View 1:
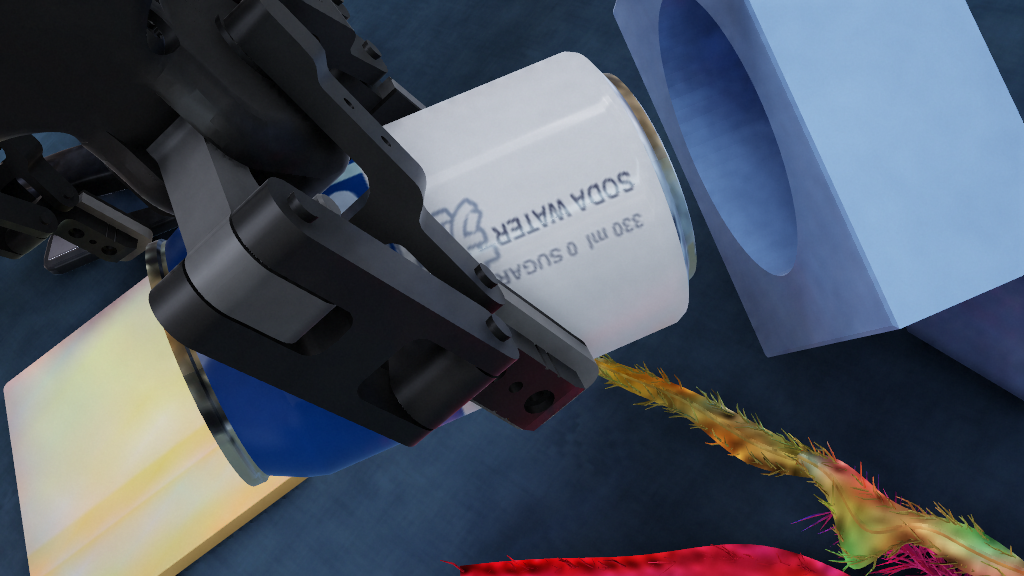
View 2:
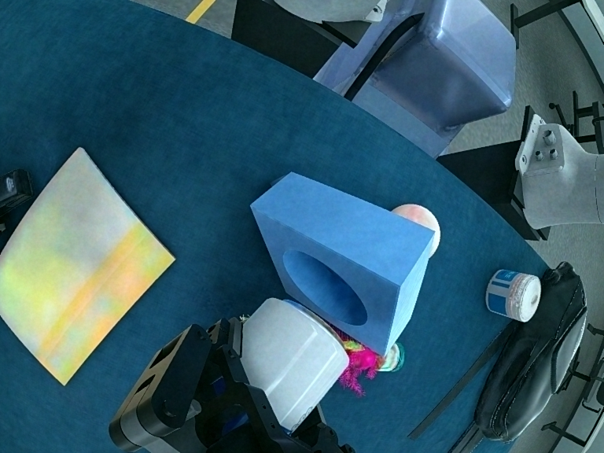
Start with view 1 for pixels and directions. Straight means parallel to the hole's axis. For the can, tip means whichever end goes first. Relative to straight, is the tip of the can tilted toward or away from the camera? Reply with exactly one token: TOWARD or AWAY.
AWAY
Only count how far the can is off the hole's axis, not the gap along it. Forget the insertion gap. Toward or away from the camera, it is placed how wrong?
Too much toward the camera
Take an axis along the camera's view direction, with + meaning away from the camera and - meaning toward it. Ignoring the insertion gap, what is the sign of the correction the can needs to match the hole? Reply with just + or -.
+
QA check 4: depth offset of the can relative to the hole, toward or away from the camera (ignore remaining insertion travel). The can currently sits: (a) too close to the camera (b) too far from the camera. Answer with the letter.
a
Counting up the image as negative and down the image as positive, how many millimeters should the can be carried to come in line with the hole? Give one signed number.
-1.8 mm
